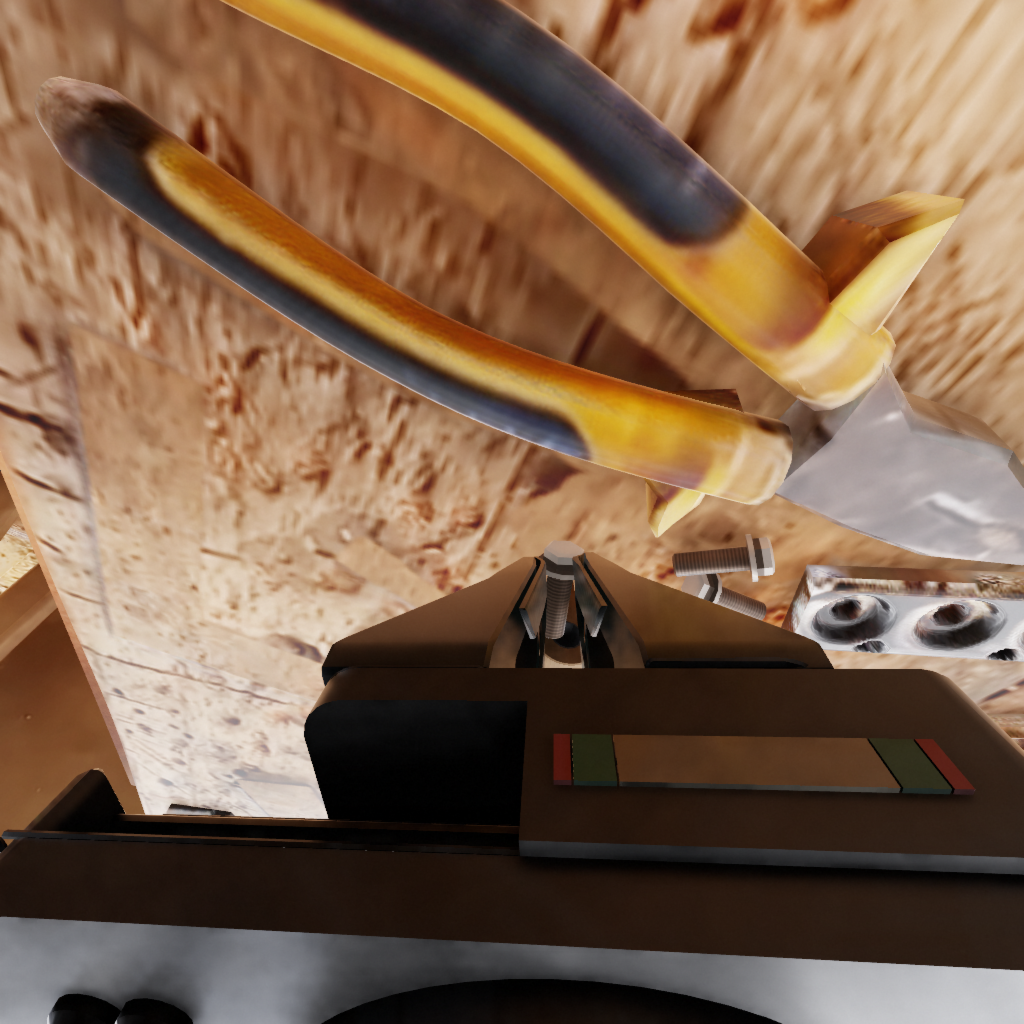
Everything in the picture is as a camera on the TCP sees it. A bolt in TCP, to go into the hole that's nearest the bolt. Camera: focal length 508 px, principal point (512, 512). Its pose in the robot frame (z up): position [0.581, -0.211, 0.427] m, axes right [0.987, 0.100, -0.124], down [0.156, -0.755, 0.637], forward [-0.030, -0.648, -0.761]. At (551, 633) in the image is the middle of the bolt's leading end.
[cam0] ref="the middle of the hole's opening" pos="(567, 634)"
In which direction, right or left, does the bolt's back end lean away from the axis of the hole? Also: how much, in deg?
Left, 5 degrees
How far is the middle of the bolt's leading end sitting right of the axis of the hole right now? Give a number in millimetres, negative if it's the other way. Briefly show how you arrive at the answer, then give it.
Leading end at (551, 633), hole at (567, 634)
Gap along the axis ≈ 2.9 mm
Pushed straight in, it lands at (549, 639)
Its miss has a component of 15.7 px left
Scale that way ≈ 3.59 px/mm
Offset = 15.7 / 3.59 = 4.4 mm
So: -4.4
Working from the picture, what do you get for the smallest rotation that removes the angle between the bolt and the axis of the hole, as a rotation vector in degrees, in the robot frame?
[19, 0, -2]
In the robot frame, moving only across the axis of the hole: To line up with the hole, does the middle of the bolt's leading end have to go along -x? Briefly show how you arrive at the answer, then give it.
Move right ≈ 4.4 mm, along [0.99, 0.00, 0.16]
Move farther from the camera ≈ 3.2 mm, along [0.16, 0.00, -0.99]
x: 4.4 × 0.99 + 3.2 × 0.16 = 4.9 mm
So: No
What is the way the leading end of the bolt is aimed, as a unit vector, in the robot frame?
[0.03, -0.95, 0.32]
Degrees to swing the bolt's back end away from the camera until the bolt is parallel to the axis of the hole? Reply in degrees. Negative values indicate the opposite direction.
-18
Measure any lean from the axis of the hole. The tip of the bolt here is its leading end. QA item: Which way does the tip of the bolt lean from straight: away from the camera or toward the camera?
The tip leans 18° toward the camera.
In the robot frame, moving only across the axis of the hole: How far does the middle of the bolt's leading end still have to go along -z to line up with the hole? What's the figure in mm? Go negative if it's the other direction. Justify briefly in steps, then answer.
Move right ≈ 4.4 mm, along [0.99, 0.00, 0.16]
Move farther from the camera ≈ 3.2 mm, along [0.16, 0.00, -0.99]
z: 4.4 × 0.16 + 3.2 × -0.99 = -2.5 mm
So: 2.5
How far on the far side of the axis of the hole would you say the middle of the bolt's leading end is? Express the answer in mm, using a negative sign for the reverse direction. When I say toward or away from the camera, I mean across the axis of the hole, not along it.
-3.2
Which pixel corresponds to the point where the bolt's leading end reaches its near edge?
(548, 639)
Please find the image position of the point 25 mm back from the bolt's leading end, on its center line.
(564, 552)
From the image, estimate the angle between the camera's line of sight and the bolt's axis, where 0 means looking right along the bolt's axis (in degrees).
56 degrees
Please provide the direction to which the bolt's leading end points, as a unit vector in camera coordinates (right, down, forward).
[-0.10, 0.92, 0.37]
